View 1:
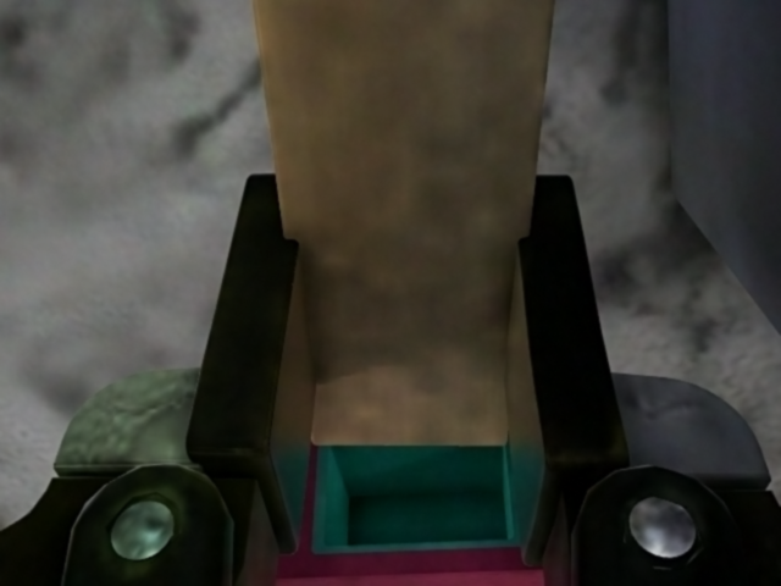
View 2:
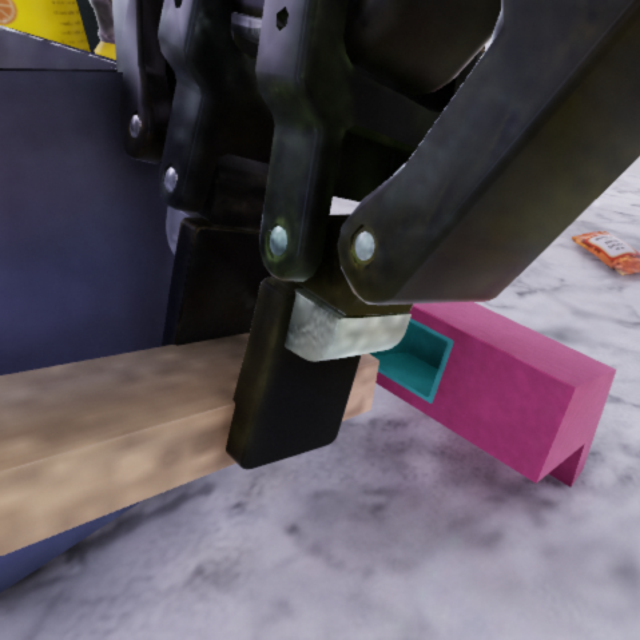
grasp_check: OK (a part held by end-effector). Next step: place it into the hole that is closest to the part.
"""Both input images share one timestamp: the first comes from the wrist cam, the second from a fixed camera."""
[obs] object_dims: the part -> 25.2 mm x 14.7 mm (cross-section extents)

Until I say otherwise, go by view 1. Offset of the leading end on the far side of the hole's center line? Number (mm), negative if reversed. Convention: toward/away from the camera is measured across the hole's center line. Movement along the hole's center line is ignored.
2.4
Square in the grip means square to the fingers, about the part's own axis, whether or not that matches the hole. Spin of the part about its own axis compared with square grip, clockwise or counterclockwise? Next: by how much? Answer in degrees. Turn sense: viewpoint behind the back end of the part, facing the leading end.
0 degrees
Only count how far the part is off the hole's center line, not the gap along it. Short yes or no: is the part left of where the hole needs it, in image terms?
No
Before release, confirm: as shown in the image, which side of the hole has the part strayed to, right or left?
Right
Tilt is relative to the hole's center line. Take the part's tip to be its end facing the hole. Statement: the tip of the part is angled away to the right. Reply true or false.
false
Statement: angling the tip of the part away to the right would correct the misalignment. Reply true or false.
true
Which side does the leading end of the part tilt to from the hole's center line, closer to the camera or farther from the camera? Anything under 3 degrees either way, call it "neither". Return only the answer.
closer
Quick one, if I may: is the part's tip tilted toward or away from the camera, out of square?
Toward
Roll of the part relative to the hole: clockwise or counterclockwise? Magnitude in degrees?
clockwise, 1 degree
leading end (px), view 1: (409, 404)
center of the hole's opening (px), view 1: (416, 486)
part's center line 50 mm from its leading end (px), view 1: (404, 54)
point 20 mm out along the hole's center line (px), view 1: (405, 423)
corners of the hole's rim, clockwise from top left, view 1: (329, 439), (503, 431), (514, 539), (323, 546)
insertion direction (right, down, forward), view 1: [0.11, 0.61, 0.78]
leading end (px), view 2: (344, 362)
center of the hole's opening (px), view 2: (401, 349)
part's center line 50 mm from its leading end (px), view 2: (96, 432)
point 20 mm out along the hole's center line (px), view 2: (351, 355)
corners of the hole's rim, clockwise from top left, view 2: (376, 304), (448, 342), (428, 398), (359, 356)
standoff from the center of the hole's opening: 20.7 mm
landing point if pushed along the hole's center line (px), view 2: (397, 356)
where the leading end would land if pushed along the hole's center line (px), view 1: (420, 471)
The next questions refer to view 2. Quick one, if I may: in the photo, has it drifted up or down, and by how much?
Down, 1.8 mm
